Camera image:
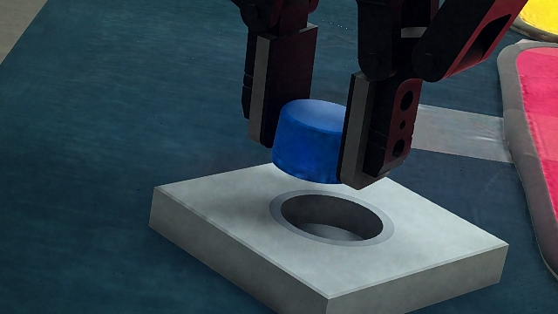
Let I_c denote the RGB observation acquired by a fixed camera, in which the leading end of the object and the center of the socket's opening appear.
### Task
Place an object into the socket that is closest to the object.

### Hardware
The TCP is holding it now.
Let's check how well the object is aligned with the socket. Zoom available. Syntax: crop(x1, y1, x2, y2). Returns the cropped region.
crop(180, 30, 440, 290)
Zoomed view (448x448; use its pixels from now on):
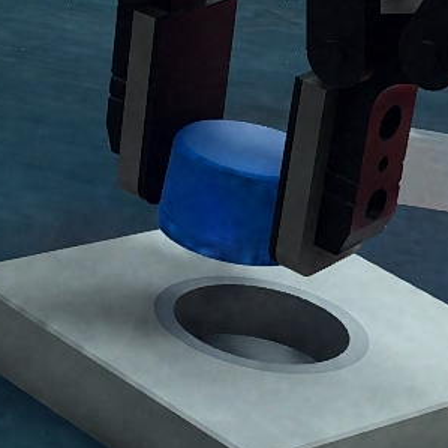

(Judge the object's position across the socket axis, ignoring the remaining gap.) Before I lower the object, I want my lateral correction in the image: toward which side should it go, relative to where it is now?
The right.

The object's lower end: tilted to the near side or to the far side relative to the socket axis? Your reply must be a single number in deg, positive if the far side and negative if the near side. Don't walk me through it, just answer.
0

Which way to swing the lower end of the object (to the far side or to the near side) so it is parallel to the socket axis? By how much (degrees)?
0°

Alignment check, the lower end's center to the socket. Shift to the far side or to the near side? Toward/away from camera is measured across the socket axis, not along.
near side

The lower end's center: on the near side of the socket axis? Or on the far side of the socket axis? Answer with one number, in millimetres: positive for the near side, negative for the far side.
-8.9

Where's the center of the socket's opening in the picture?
x=261, y=323

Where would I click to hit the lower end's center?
x=235, y=234

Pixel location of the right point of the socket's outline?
x=350, y=340

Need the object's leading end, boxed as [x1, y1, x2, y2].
[156, 202, 314, 269]

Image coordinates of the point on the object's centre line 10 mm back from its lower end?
x=245, y=184

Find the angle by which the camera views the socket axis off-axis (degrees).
66°

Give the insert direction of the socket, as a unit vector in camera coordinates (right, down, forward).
[-0.17, 0.91, 0.37]

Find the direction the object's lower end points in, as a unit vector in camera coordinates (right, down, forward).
[-0.18, 0.91, 0.37]

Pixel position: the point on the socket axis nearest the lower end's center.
x=274, y=261

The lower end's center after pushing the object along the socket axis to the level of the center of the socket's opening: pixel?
x=223, y=295
